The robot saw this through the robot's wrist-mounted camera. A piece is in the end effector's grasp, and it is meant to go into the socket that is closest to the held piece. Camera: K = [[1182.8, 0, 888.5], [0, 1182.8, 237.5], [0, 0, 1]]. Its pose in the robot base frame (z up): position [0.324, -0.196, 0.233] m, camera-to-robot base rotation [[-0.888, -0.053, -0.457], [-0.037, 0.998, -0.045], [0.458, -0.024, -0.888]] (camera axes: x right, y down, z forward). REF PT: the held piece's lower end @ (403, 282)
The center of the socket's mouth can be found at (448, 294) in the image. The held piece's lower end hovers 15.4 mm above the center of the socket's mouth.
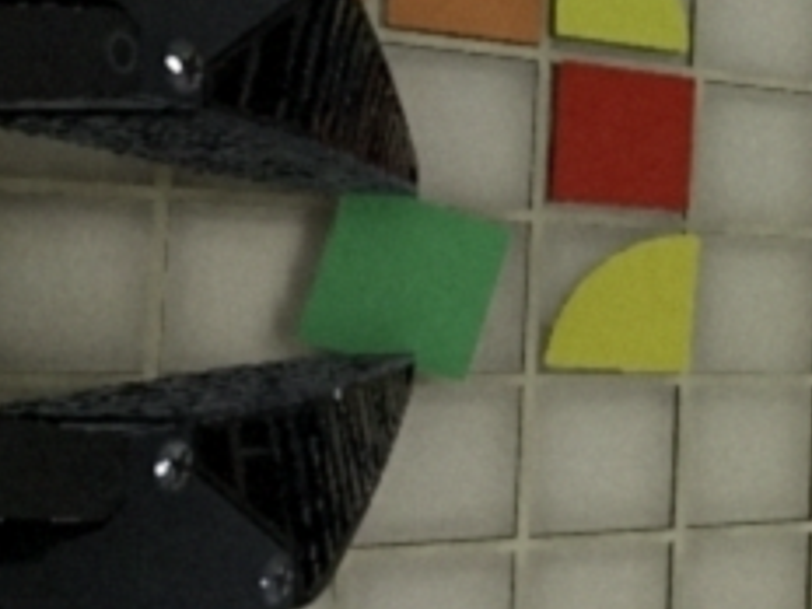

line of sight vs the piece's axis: 11°
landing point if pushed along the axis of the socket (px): (395, 281)
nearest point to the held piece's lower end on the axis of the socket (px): (459, 296)
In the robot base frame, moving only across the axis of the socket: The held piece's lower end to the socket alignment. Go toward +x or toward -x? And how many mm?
-x, 9 mm
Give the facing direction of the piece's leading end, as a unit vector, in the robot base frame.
[0.11, 0.02, -0.99]
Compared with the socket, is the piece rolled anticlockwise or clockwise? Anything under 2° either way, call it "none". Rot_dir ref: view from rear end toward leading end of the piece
clockwise
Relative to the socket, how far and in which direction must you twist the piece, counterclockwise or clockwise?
Twist it 15° counterclockwise.
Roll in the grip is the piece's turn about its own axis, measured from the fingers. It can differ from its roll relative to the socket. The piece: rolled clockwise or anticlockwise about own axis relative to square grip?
clockwise
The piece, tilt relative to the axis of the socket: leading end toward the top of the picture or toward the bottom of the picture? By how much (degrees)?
Can't tell exactly from this view: probably between 8° up and 23° down. A closer look or another angle would help.
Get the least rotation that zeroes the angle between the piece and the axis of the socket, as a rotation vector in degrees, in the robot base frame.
[-1, 6, 0]
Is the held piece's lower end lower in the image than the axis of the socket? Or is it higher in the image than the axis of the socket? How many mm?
higher, 2 mm
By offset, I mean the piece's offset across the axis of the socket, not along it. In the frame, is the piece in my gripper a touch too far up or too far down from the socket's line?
up
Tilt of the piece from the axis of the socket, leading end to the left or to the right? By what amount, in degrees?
Unclear from this view: probably between 15° left and 15° right. A closer look or another angle would help.
